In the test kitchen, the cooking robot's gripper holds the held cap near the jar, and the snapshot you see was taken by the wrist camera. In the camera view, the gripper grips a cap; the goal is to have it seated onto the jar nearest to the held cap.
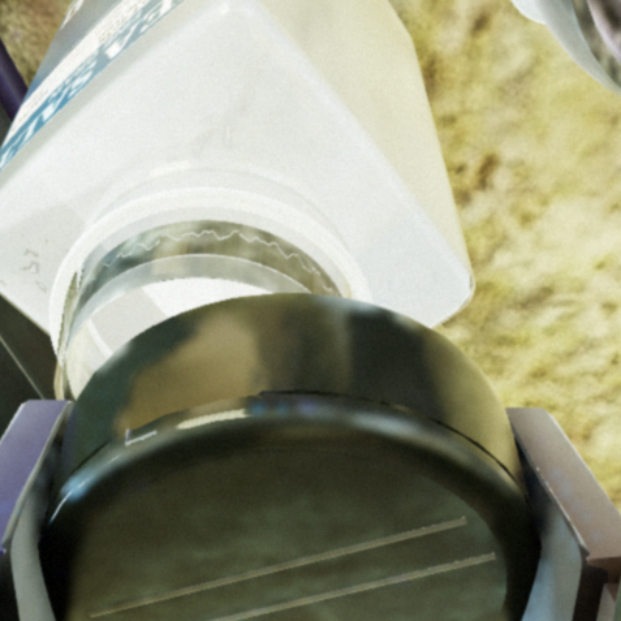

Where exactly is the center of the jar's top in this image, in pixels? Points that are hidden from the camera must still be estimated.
[207, 400]
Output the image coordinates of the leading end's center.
[286, 474]
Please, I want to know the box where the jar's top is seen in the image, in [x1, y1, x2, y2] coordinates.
[53, 269, 360, 503]
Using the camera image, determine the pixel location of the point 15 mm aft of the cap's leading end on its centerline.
[288, 570]
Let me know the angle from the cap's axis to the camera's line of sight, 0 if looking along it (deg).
46 deg
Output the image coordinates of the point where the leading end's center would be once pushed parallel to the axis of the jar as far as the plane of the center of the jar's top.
[286, 327]
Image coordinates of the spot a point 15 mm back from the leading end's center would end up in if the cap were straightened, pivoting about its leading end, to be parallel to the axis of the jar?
[286, 570]
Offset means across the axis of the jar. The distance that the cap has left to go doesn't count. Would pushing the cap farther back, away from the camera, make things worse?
No
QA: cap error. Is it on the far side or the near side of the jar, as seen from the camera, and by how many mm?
Near side, 15.1 mm
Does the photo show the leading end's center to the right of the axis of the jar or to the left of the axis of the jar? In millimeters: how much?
Right, 11.6 mm
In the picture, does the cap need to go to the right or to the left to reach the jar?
It needs to go to the left.
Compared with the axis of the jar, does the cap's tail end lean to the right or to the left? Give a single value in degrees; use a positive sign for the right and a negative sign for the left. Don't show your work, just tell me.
0
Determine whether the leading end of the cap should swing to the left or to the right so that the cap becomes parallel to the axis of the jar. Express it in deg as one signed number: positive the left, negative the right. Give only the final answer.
0
